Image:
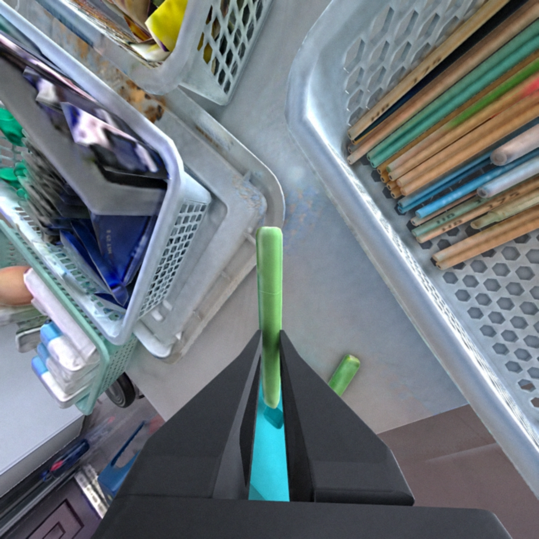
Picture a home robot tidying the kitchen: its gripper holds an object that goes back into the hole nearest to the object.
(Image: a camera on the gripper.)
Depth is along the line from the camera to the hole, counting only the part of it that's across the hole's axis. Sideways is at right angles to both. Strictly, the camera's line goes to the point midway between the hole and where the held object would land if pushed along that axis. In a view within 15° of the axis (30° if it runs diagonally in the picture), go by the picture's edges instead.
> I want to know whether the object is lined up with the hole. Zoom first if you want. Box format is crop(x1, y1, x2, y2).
crop(220, 350, 330, 460)
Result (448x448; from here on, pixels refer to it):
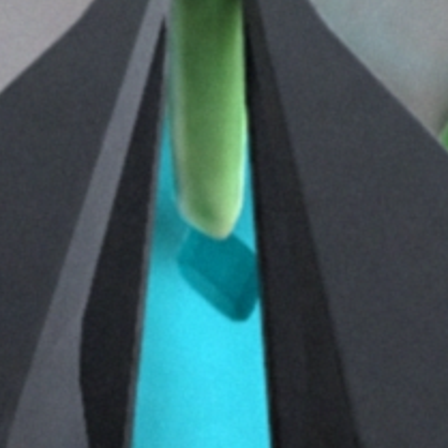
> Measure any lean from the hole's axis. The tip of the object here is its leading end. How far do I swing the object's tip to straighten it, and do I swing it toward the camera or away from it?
8°, toward the camera
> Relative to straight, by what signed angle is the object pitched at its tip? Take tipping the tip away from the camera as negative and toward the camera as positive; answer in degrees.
-8°
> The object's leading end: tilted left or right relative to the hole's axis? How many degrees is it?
Right, 15 degrees
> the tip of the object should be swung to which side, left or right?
left
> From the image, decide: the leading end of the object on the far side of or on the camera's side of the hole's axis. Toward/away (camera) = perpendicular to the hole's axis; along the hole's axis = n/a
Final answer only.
Camera's side
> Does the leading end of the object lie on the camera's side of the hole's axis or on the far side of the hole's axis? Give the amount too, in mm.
Camera's side, 4.8 mm
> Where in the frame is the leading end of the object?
[207, 212]
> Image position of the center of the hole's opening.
[220, 266]
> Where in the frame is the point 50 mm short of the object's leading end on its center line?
[205, 32]
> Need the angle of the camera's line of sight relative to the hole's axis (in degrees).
33 degrees
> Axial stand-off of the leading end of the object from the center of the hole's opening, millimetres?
17.9 mm
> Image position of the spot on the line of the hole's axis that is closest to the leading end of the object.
[245, 214]
